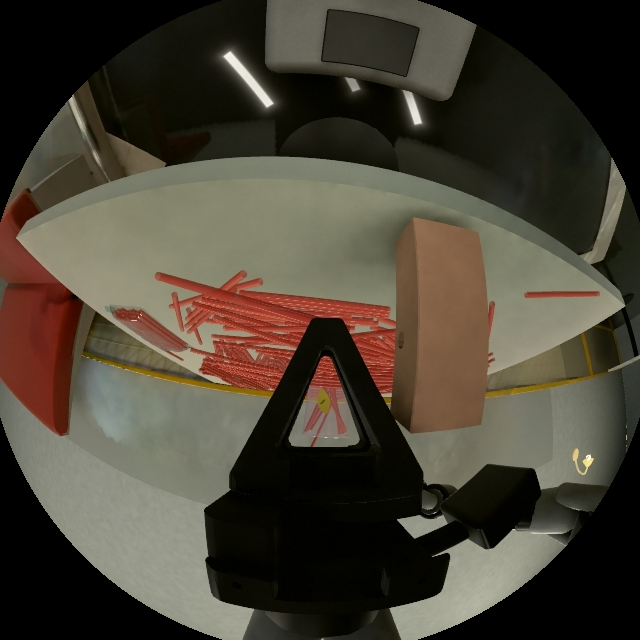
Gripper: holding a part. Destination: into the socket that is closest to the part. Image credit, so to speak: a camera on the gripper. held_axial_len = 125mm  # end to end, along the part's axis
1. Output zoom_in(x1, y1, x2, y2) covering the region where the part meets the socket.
zoom_in(270, 250, 430, 410)
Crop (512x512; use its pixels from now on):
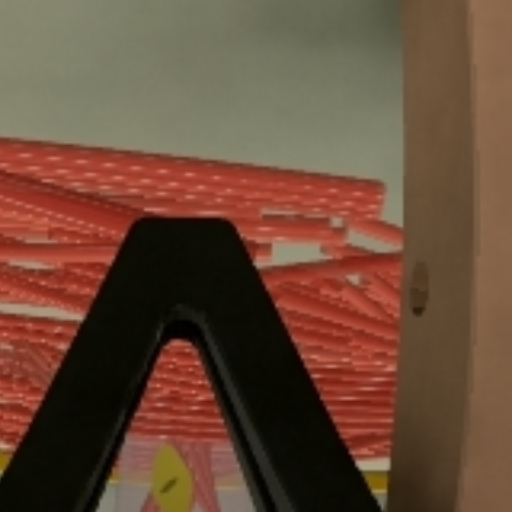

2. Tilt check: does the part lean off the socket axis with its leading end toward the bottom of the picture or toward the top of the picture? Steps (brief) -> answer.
Leading end at [254, 260]
30 mm back along its center line: [63, 205]
If it were straight, that would be at [52, 247]
The difference has a component of 43.1 px toward the top of the picture
At about 6.64 px/mm, that's 43.1 / 6.64 = 6.5 mm
Its back end leans asin(6.5 / 30) = 13° that way, so its leading end points toward the bottom of the picture
Final answer: down

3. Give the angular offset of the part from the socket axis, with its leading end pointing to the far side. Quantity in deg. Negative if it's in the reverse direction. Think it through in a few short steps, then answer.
If it were straight, the part would be seen about 83° from end-on
It's seen about 88° from end-on
Its back end leans 88 - 83 = 5° to the far side, so its leading end points to the near side
Final answer: -5

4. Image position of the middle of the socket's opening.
[419, 288]

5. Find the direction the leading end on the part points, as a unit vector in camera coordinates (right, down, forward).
[0.96, 0.27, -0.11]

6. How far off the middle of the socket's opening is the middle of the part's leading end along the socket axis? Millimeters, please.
25.5 mm

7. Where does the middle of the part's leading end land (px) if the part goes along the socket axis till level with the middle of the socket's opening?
[416, 269]
